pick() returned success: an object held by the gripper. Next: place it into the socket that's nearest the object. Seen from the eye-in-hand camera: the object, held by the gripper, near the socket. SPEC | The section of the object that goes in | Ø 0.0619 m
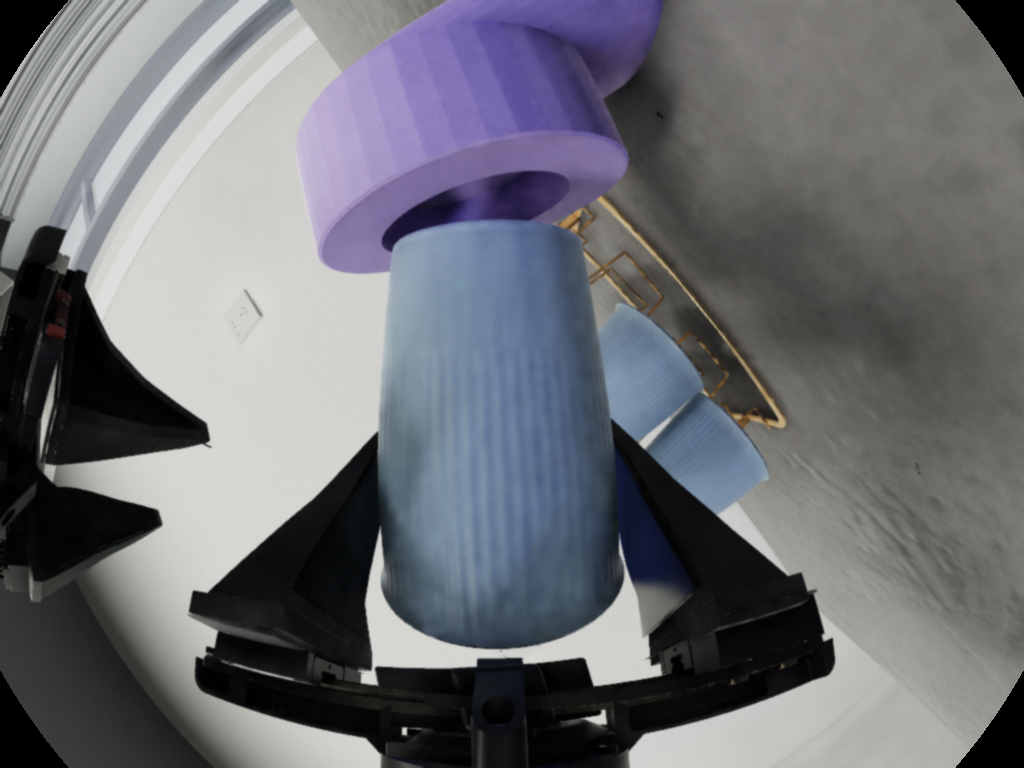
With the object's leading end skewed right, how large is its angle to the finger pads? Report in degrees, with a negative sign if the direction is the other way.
-1

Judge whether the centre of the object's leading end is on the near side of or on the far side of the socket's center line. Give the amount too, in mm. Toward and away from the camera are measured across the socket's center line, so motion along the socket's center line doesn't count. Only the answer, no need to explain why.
4.3 mm to the near side

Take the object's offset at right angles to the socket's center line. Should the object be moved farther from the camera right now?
Yes

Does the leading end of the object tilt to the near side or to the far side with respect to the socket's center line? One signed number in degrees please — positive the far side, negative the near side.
0
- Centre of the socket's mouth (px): [477, 216]
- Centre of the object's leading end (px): [487, 244]
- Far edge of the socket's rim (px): [484, 238]
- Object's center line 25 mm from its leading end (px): [490, 324]
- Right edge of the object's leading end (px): [580, 241]
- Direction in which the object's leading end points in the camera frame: [-0.04, -0.99, -0.12]
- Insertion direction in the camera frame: [-0.31, -0.94, -0.12]
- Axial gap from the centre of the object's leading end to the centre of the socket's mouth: 10.7 mm
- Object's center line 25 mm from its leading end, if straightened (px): [512, 320]
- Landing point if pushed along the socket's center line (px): [476, 212]
